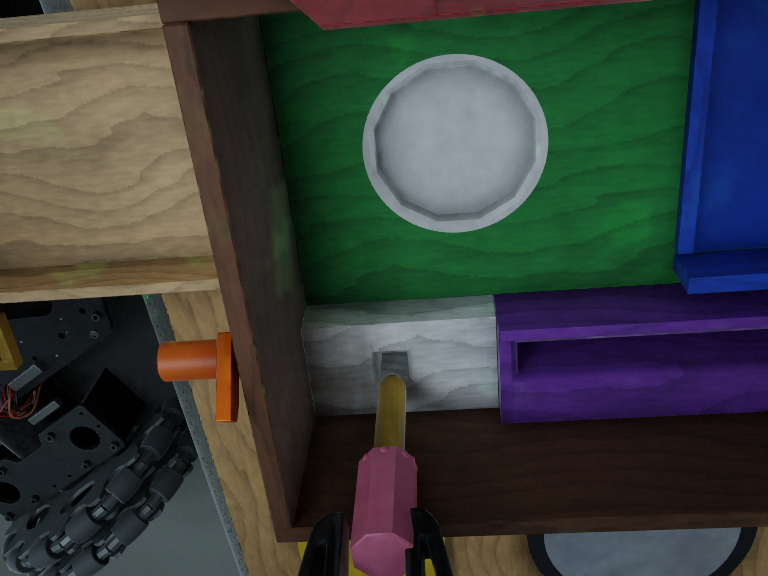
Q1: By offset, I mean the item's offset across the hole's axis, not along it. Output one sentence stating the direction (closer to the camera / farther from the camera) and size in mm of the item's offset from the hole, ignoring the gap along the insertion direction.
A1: The item is 2.3 mm farther from the camera.
